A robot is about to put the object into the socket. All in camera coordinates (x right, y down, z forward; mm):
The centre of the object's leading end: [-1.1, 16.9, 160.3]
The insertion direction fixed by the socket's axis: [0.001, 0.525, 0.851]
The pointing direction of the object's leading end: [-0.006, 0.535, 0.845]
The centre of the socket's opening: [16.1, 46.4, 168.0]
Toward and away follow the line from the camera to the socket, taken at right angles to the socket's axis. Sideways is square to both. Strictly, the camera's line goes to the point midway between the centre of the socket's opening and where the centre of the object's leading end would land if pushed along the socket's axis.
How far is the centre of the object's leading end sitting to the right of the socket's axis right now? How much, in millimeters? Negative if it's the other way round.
-19.6
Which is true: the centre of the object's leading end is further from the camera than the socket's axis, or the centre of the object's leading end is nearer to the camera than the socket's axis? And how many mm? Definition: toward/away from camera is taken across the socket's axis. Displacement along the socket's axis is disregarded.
Further, 18.8 mm
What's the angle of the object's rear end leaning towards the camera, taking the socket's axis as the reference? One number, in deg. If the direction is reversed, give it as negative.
-0.7
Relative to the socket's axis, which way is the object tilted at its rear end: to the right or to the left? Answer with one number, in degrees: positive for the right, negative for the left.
0.3
